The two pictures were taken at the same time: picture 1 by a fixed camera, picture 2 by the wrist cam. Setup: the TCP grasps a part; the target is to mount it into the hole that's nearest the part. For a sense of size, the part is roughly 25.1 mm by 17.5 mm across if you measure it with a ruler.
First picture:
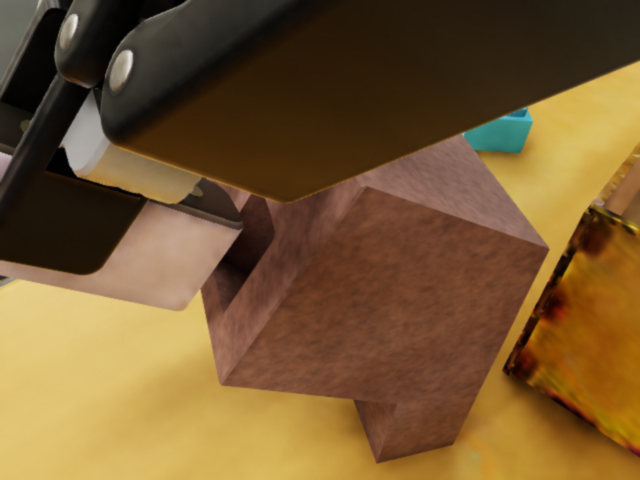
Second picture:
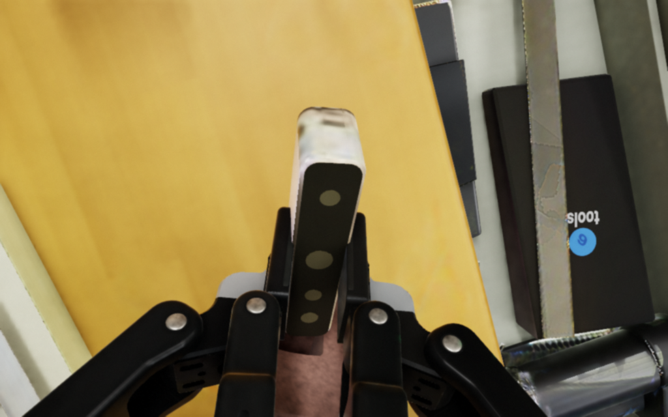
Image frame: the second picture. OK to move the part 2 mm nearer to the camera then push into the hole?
No. Swing the part's tail end 4° to the right and 9° further from the camera, pivoting on its leading end. Twist it 7° clockwise, as seen from its tail end. Then make that move, and slide it straight in.
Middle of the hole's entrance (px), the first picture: x=241, y=247
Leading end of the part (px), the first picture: x=209, y=249
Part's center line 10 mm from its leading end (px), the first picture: x=171, y=238
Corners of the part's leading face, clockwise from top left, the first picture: x=228, y=188, x=250, y=227, x=191, y=310, x=173, y=268
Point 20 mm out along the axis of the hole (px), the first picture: x=158, y=227
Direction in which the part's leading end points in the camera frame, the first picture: [0.70, 0.25, 0.67]
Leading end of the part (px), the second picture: x=304, y=309
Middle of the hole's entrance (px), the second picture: x=300, y=326
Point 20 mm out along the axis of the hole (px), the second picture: x=311, y=289
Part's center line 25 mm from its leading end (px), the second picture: x=310, y=266
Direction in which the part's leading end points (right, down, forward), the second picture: [-0.13, 0.73, 0.67]
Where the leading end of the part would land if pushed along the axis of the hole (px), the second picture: x=300, y=321
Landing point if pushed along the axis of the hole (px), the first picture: x=236, y=255

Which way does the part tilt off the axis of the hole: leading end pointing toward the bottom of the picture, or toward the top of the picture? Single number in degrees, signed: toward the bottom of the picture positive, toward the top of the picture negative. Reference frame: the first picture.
3
